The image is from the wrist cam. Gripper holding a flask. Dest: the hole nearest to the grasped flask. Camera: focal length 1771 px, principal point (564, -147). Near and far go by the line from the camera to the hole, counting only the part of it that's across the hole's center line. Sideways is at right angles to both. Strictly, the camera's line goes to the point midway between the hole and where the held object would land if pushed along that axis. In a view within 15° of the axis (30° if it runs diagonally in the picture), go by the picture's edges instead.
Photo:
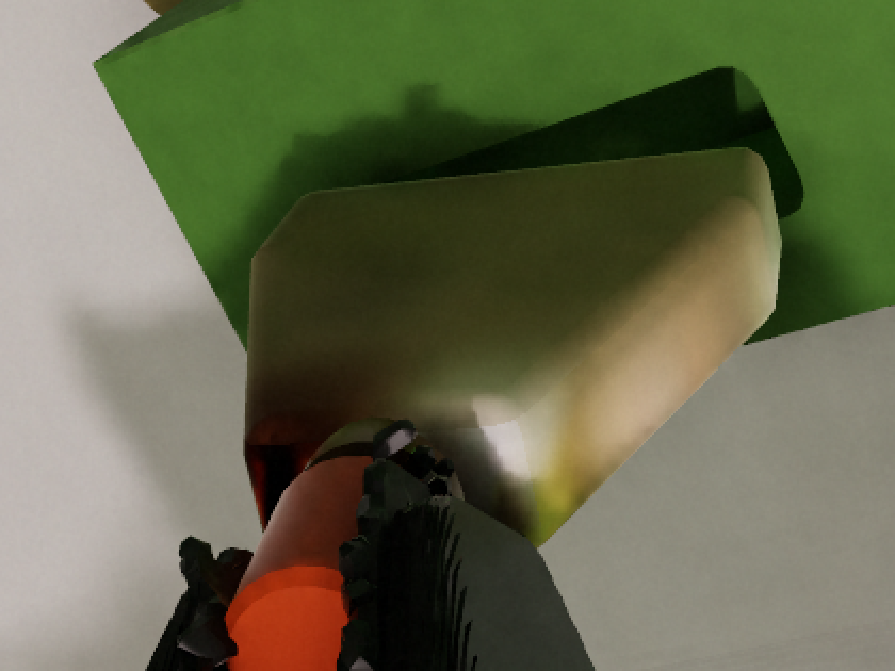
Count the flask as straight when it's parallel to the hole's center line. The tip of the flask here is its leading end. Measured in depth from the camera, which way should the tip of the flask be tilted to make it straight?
Toward the camera
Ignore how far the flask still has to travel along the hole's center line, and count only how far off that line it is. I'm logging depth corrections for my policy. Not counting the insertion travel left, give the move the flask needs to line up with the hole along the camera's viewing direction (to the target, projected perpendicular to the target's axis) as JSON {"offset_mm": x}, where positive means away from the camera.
{"offset_mm": 1}
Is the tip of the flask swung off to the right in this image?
No.
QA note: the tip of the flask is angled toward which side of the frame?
Left
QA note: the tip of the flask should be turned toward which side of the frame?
Right
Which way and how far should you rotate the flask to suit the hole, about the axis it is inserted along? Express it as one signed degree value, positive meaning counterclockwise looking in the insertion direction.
+15°
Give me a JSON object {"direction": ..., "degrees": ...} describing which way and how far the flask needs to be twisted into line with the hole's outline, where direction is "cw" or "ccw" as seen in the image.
{"direction": "ccw", "degrees": 15}
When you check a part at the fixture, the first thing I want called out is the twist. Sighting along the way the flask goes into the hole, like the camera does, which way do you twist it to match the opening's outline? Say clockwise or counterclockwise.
counterclockwise
